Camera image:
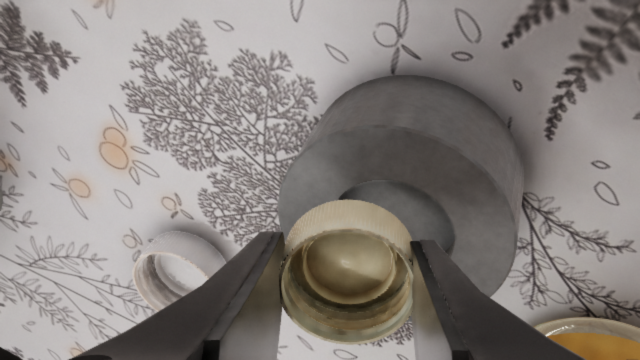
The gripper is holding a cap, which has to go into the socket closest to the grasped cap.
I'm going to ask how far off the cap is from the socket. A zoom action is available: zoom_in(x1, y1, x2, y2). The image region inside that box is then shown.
zoom_in(210, 40, 530, 360)
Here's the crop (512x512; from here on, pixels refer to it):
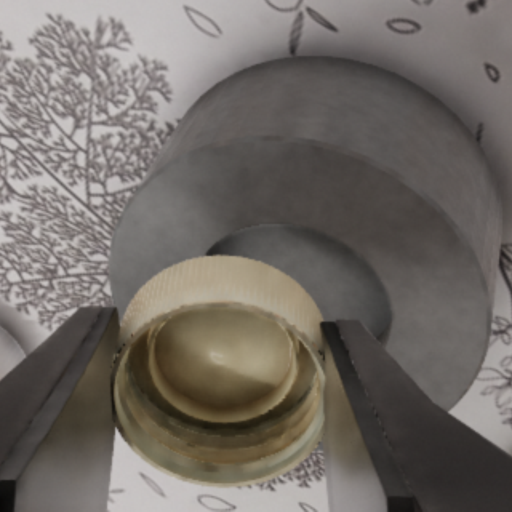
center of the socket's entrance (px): (289, 309)
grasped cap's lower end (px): (223, 345)
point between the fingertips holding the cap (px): (220, 302)
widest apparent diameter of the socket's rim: 204 px
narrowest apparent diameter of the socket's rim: 157 px
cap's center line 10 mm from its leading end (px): (220, 385)
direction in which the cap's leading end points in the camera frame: [0.07, -0.45, 0.89]
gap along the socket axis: 19.4 mm
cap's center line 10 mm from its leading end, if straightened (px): (204, 390)
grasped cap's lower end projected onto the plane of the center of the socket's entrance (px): (255, 269)
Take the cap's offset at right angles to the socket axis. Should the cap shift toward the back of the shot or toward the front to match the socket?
Toward the back
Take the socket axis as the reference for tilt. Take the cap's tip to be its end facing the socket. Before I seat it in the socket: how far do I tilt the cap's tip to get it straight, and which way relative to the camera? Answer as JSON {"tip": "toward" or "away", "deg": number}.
{"tip": "toward", "deg": 10}
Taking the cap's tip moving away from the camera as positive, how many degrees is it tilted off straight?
10°
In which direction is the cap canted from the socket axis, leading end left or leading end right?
left
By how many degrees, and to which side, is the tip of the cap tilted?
11° to the left
